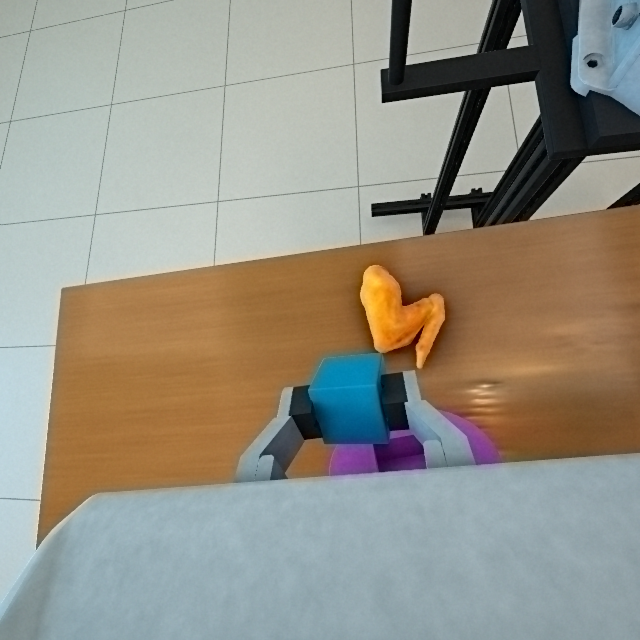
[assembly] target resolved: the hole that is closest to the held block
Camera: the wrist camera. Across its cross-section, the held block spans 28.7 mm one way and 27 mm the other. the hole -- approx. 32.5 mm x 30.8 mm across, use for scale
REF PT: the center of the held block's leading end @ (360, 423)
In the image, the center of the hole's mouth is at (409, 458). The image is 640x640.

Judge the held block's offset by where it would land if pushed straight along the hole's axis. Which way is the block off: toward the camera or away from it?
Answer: Toward the camera, 2.0 mm.

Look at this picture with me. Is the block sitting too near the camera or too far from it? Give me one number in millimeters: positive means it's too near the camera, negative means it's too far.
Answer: +2.0 mm

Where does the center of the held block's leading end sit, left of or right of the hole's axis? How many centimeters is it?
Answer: left, 1.88 cm

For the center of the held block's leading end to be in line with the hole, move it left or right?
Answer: right

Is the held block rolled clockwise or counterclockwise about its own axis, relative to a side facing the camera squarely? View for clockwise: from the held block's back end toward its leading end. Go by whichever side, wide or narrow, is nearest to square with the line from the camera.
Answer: clockwise

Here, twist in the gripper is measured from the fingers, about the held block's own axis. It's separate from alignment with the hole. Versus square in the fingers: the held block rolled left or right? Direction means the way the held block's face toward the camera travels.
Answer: left

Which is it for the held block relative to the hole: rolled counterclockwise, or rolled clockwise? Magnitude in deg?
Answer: clockwise, 13.1 deg

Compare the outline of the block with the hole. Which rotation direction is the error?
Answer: Clockwise
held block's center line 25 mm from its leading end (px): (348, 377)
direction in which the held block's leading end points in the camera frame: [0.24, 0.91, 0.32]
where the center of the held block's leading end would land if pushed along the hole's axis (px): (371, 468)
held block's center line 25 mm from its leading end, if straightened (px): (348, 377)
